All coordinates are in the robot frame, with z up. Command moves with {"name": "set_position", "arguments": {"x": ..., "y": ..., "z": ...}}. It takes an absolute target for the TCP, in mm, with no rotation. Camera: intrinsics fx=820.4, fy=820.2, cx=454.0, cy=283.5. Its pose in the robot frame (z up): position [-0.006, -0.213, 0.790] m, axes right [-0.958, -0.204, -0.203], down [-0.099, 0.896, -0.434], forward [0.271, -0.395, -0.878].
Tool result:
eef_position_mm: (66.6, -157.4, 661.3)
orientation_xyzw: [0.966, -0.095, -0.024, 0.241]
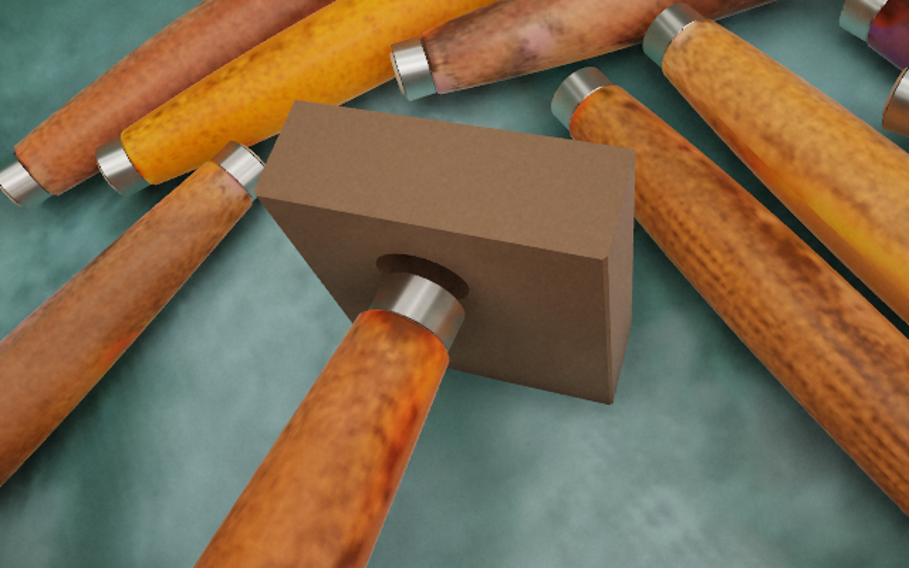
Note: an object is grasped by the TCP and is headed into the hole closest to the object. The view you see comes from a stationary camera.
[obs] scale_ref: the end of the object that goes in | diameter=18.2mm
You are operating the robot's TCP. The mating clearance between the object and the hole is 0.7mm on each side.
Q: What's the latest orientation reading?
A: [0.966, -0.095, -0.024, 0.241]

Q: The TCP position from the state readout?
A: (66.6, -157.4, 661.3)

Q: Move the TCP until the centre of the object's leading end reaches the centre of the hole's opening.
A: {"name": "set_position", "arguments": {"x": 68.4, "y": -160.4, "z": 661.4}}
